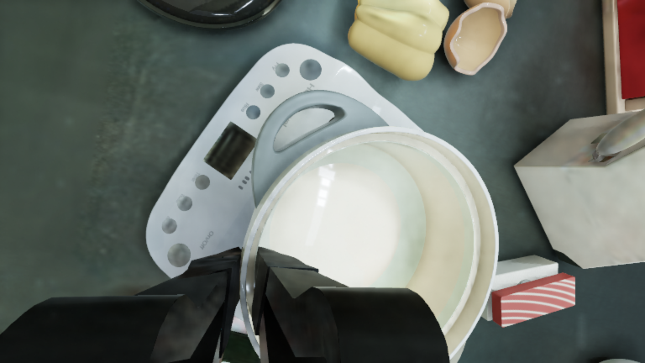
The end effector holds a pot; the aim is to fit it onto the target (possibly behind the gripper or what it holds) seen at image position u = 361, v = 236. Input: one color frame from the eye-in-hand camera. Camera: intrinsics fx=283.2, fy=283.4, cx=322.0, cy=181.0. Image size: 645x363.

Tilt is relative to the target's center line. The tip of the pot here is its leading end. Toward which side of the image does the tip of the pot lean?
Left
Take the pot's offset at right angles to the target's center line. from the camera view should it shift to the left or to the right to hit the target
to the right
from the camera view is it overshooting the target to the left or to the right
to the left
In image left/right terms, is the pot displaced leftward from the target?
Yes
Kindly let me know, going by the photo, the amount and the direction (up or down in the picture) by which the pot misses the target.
Up, 5.0 mm
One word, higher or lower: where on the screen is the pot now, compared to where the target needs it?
higher
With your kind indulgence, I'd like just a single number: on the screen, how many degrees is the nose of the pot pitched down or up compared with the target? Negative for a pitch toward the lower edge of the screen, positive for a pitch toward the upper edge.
+1.5°
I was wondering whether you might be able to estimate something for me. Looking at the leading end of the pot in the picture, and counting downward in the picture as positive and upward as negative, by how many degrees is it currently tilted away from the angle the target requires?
-1.5°
